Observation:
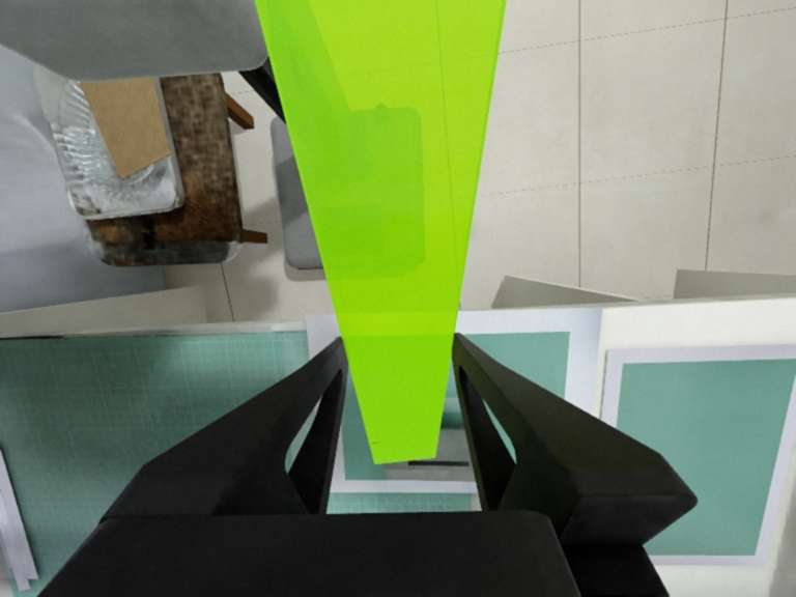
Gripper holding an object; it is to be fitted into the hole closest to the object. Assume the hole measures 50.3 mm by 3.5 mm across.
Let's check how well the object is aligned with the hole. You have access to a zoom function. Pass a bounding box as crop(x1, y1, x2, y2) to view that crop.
crop(290, 310, 480, 500)
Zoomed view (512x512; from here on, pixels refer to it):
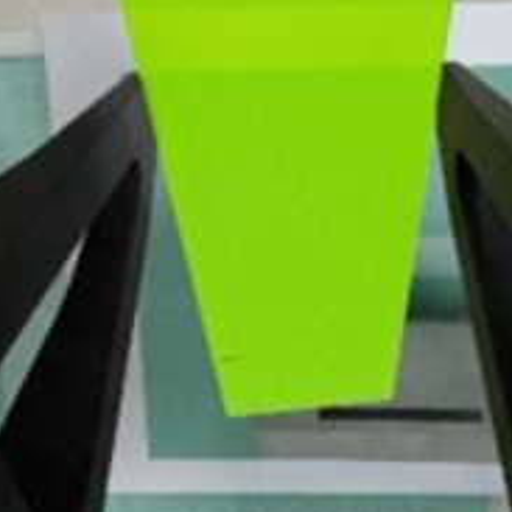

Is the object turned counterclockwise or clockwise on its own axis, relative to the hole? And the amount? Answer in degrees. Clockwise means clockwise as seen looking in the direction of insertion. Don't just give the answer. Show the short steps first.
Across its leading end, its midline runs from (228, 412) to (390, 394)
Matched to the hole, that would run from (229, 401) to (391, 405)
So it's rolled about 6° counterclockwise
So: 6° counterclockwise

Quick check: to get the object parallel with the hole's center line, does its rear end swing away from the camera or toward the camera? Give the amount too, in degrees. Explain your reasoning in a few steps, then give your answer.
If it were straight, the object would be seen about 17° from end-on
It's seen about 18° from end-on
Its rear end leans 18 - 17 = 1° away from the camera, so its leading end points toward the camera
So: 1° toward
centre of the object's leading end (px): (309, 403)
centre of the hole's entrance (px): (399, 414)
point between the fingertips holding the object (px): (295, 93)
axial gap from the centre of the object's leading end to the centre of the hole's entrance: 8.5 mm
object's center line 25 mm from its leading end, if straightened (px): (308, 371)
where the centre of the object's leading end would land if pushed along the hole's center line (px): (310, 413)
